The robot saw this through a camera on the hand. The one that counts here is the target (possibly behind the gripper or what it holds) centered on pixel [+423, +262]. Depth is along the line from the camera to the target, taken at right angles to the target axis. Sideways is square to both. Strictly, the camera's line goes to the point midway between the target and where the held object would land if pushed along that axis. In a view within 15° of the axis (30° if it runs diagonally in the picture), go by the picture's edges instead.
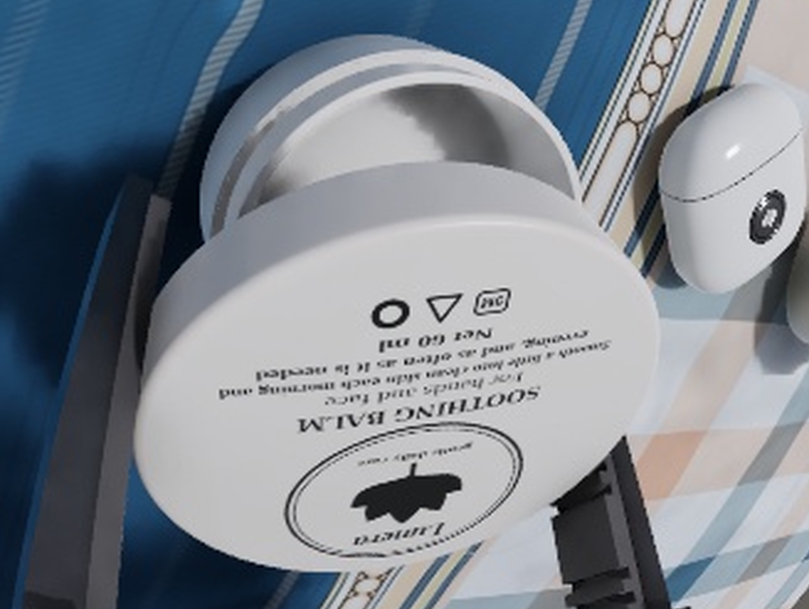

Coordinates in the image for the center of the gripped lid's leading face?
[393, 379]
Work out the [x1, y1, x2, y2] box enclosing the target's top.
[229, 73, 583, 416]
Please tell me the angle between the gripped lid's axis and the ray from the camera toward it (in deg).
49
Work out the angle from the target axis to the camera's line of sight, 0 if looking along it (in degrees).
34
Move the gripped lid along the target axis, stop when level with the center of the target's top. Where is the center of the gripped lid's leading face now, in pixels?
[348, 305]
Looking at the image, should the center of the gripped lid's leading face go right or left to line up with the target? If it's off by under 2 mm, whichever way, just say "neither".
Right
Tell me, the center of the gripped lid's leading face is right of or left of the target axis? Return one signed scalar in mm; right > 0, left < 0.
-14.2
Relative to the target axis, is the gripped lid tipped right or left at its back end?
Left
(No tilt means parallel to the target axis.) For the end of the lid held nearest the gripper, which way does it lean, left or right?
left
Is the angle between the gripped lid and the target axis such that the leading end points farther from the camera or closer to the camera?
Closer
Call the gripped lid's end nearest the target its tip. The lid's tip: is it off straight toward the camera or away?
Toward, by 7°.
